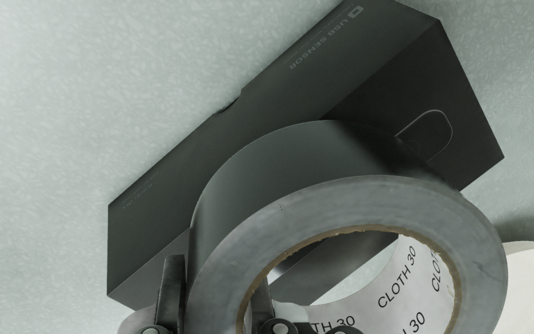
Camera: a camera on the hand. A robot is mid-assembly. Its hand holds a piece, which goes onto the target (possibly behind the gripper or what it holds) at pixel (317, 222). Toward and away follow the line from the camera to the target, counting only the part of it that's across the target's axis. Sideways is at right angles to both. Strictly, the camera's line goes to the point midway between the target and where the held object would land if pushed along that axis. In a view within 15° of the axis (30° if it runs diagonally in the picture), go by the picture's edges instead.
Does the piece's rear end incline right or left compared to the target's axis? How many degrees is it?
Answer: left, 5°
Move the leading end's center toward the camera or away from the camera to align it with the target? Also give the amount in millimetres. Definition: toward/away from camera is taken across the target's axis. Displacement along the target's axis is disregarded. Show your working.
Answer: Leading end at (318, 240), target at (317, 222)
Gap along the axis ≈ 25.9 mm
Pushed straight on, it lands at (299, 207)
Its miss has a component of 23.2 px toward the camera
Scale that way ≈ 1.42 px/mm
Offset = 23.2 / 1.42 = 16.3 mm
Answer: away, 16.3 mm
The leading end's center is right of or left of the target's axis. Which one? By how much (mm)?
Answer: left, 4.2 mm
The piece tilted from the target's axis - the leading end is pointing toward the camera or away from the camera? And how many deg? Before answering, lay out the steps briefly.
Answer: If it were straight, the piece would be seen about 47° from end-on
It's seen about 37° from end-on
Its rear end leans 47 - 37 = 10° toward the camera, so its leading end points away from the camera
Answer: away, 10°
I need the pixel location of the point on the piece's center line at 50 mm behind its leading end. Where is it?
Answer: (350, 321)
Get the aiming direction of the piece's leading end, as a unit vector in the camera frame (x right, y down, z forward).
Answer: [-0.13, -0.43, 0.90]
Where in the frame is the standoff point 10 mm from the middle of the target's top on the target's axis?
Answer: (325, 235)
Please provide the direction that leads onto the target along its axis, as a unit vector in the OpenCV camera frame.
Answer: [-0.28, -0.52, 0.81]
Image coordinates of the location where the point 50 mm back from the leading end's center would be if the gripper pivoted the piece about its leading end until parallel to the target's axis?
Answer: (368, 330)
